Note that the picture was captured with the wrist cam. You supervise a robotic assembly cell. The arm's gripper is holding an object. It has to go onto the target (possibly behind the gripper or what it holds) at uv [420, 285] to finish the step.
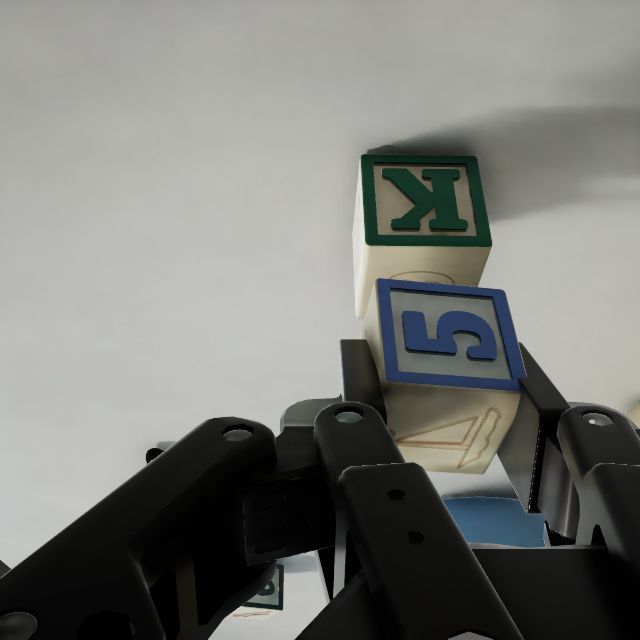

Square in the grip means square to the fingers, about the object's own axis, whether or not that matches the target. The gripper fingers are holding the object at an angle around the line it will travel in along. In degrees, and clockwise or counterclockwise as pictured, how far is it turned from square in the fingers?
6 degrees, clockwise
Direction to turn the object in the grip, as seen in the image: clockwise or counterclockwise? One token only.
counterclockwise
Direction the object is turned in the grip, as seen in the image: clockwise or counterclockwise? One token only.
clockwise
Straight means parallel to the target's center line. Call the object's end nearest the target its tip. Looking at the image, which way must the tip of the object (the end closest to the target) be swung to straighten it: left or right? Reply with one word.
right
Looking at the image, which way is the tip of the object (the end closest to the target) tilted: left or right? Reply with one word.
left
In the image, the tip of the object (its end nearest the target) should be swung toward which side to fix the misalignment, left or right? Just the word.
right
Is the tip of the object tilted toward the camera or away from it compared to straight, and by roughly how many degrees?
Away from the camera, 9°
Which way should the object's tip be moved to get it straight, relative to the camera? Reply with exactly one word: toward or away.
toward
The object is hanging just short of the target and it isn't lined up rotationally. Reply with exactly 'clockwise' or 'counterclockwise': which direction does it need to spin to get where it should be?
counterclockwise
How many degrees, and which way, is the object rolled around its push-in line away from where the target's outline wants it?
6° clockwise.
